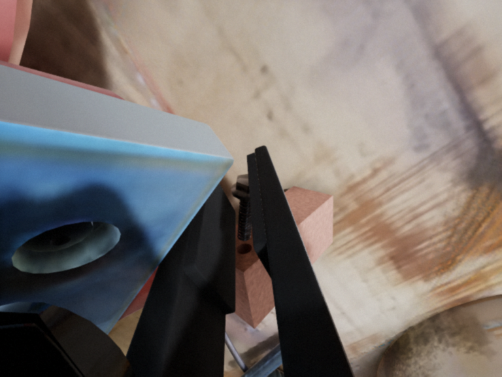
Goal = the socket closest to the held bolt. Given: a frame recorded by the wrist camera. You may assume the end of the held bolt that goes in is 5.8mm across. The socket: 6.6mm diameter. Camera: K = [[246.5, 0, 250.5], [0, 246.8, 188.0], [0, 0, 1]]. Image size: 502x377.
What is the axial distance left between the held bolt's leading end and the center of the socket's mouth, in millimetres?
2.3 mm
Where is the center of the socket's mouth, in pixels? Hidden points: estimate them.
(244, 248)
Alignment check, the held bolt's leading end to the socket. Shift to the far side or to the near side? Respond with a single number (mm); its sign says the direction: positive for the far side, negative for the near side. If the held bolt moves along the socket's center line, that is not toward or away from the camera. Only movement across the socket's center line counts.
-4.2
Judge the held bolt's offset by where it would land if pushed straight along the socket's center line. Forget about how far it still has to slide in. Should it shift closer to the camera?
Yes
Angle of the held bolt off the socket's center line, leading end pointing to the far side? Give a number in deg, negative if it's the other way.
6
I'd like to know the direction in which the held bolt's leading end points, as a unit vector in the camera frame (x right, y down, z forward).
[-0.08, 0.87, 0.49]
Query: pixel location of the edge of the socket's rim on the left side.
(236, 250)
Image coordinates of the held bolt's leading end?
(243, 237)
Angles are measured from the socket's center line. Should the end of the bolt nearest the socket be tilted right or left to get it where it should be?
right
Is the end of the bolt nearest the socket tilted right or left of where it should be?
left
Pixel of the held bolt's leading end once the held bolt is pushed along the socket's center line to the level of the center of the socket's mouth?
(244, 242)
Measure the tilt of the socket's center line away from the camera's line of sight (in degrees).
52°
